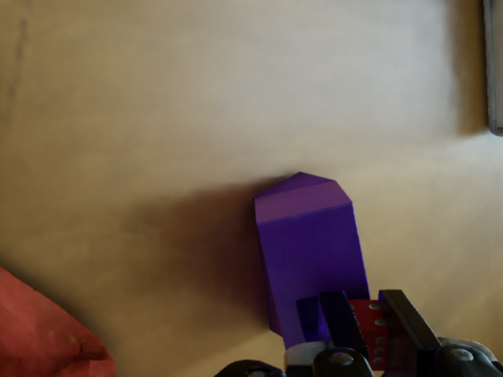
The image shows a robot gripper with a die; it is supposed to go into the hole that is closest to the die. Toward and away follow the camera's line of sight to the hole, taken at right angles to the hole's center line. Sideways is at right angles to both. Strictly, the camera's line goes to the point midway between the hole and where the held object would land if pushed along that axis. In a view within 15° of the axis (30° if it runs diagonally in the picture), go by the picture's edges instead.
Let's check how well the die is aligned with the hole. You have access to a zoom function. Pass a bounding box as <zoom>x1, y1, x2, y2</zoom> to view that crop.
<zoom>250, 187, 440, 377</zoom>
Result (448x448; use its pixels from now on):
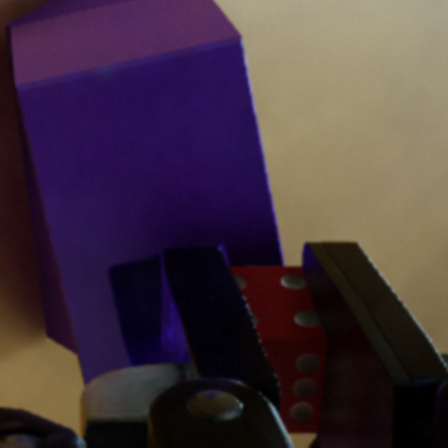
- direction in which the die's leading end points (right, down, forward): [-0.02, -0.41, 0.91]
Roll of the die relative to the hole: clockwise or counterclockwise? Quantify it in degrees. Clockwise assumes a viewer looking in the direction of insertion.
13° clockwise
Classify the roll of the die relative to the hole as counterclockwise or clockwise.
clockwise
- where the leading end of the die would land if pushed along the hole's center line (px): [244, 298]
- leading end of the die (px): [250, 311]
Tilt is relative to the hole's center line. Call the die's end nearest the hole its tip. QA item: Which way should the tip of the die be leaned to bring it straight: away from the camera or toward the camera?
The tip should be leaned 11° away from the camera.
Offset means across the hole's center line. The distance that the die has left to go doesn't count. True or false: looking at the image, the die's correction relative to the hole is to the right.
False
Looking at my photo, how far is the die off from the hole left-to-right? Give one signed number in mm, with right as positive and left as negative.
+8.8 mm
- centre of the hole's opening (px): [176, 308]
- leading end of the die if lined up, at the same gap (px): [180, 320]
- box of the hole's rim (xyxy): [106, 241, 245, 373]
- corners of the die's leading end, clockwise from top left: [197, 263], [313, 263], [301, 356], [189, 357]
